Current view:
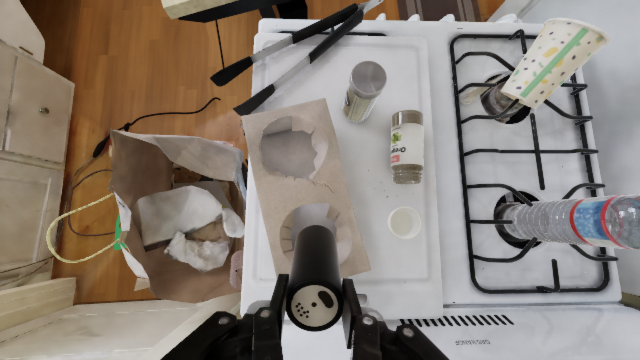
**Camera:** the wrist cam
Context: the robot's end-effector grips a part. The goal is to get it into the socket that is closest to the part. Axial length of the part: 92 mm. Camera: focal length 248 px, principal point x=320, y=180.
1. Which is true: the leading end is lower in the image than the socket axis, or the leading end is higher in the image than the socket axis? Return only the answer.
Lower
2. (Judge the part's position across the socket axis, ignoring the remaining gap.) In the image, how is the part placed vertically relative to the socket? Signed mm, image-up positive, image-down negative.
-3.5 mm
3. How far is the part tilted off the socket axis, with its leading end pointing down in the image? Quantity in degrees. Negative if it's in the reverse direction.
-19
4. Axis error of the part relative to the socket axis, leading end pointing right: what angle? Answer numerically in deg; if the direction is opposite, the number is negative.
1
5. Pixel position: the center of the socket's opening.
x=315, y=236
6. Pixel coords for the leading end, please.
x=315, y=243
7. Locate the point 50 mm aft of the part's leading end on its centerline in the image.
x=315, y=271
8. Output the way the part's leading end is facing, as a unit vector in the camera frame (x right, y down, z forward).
[-0.01, -0.18, 0.98]
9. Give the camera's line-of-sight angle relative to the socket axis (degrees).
5°
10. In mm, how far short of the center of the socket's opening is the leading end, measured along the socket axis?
Can't tell exactly from nearly end-on: roughly 23 to 53 mm. A side view would settle it.
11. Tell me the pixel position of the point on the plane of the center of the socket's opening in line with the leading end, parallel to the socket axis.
x=315, y=240
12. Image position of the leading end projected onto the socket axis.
x=316, y=240
